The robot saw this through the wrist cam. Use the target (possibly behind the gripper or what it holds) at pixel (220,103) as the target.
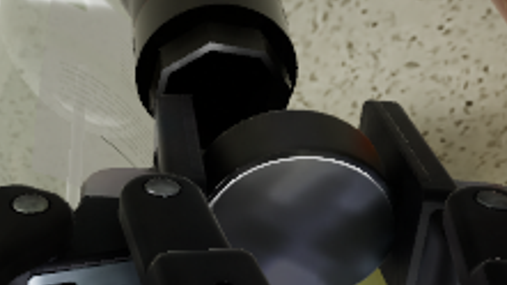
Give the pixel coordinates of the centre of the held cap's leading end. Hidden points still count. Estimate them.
(285,185)
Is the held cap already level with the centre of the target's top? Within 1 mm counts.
no
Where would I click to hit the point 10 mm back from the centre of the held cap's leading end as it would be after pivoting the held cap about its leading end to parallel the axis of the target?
(295,224)
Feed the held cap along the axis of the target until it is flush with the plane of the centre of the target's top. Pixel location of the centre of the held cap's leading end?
(268,115)
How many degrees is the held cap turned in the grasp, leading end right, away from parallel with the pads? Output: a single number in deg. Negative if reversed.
0
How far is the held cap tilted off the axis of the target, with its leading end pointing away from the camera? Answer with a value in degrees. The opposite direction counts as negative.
2
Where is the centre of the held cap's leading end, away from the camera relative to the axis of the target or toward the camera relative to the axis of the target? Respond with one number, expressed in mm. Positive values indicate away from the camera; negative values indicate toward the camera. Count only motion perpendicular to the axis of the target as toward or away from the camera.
5.0
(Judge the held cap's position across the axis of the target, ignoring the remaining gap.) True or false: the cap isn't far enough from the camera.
False
